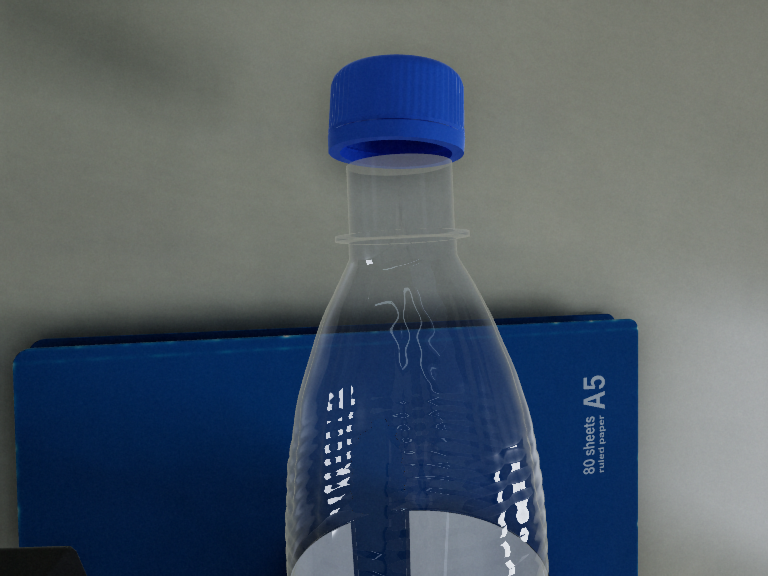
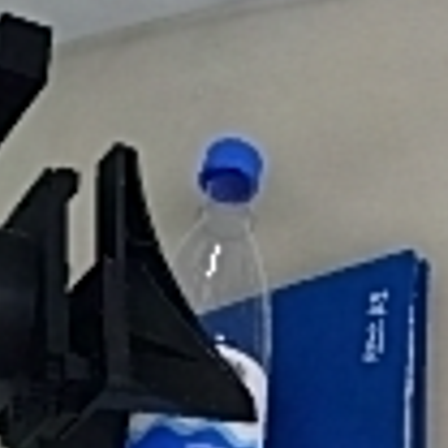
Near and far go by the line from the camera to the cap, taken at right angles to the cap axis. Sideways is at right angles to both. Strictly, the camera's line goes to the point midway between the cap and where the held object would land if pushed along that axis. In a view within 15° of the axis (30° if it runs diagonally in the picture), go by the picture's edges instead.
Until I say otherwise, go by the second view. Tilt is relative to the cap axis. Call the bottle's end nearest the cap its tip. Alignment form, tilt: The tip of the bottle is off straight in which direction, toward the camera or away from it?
The tip is off straight by 3° away from the camera.

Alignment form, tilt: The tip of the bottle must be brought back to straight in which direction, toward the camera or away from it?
The tip must be brought back 3° toward the camera.

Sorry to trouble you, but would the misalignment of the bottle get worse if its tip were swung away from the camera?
Yes

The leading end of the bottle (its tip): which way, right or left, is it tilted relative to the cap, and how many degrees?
Left, 2°

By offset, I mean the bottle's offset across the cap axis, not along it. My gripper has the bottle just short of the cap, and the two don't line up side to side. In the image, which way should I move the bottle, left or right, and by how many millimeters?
Left, 2.6 mm

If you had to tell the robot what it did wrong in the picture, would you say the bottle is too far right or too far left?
I'd say it's too far right.

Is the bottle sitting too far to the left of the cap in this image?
No
